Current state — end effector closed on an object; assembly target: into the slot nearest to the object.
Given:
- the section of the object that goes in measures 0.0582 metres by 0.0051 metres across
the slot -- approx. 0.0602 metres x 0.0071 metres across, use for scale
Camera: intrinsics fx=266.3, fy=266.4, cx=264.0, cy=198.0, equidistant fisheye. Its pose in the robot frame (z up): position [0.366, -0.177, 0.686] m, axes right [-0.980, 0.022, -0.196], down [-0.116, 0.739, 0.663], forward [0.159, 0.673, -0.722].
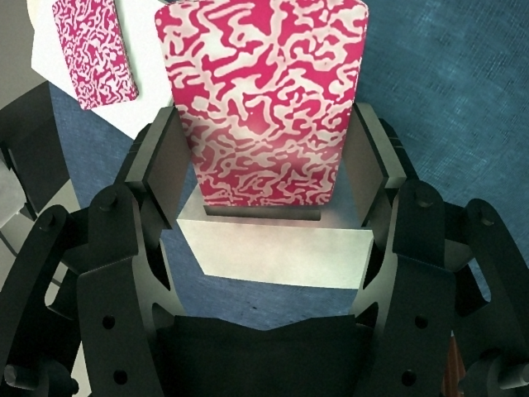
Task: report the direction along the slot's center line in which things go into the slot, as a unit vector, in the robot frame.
[-0.11, 0.99, 0.00]

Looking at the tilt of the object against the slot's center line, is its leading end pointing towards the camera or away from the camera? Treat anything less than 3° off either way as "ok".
Away

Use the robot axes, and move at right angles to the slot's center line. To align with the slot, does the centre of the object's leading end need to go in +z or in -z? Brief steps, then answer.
Move right ≈ -5.6 mm, along [-0.94, -0.11, -0.33]
Move away from the camera ≈ -0.7 mm, along [0.33, 0.04, -0.94]
z: -5.6 × -0.33 + -0.7 × -0.94 = 2.5 mm
Answer: +z

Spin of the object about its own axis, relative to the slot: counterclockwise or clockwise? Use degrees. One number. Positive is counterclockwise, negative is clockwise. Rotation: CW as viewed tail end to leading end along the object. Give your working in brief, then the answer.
Across its leading end, its midline runs from x=208, y=202 to x=326, y=202
Matched to the slot, that would run from x=210, y=194 to x=327, y=210
So it's rolled about 10° counterclockwise
Answer: +10

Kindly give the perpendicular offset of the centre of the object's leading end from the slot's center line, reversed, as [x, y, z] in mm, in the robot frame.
[5.0, 0.6, 2.5]

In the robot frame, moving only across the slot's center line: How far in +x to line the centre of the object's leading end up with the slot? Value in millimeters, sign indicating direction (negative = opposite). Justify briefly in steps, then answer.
Move right ≈ -5.6 mm, along [-0.94, -0.11, -0.33]
Move away from the camera ≈ -0.7 mm, along [0.33, 0.04, -0.94]
x: -5.6 × -0.94 + -0.7 × 0.33 = 5.0 mm
Answer: +5.0

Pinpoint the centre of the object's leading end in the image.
x=267, y=202

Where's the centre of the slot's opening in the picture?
x=257, y=213

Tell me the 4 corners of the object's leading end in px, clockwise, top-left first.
x=209, y=198, x=326, y=198, x=327, y=206, x=207, y=206

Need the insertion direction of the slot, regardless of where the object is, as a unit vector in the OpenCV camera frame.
[0.13, 0.75, 0.65]

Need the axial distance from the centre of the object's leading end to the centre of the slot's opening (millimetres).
4.6 mm

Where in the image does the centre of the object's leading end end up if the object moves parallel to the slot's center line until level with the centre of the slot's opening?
x=268, y=209
